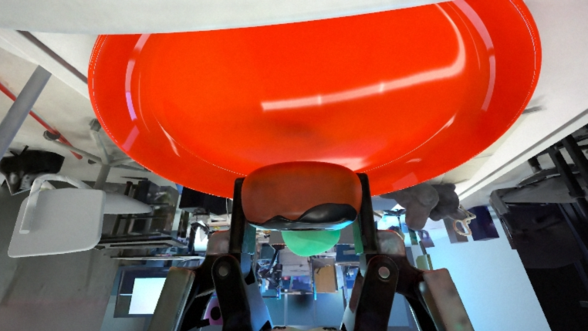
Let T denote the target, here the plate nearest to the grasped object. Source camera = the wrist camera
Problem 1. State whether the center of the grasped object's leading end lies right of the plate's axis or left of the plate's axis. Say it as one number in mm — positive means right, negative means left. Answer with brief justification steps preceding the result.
Leading end at (300, 175), plate at (304, 157)
Gap along the axis ≈ 10.0 mm
Pushed straight in, it lands at (300, 158)
Its miss has a component of 4.3 px left
Scale that way ≈ 1.83 px/mm
Offset = 4.3 / 1.83 = 2.3 mm
Answer: -2.3
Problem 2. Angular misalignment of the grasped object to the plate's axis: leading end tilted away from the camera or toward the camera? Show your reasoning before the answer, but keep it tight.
If it were straight, the grasped object would be seen about 67° from end-on
It's seen about 76° from end-on
Its tail end leans 76 - 67 = 9° away from the camera, so its leading end points toward the camera
Answer: toward
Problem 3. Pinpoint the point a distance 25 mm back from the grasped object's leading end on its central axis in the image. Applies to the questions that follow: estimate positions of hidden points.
(301, 223)
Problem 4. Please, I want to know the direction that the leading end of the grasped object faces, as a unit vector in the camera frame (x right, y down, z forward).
[-0.01, -0.96, 0.28]
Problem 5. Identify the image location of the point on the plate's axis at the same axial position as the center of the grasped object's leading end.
(305, 174)
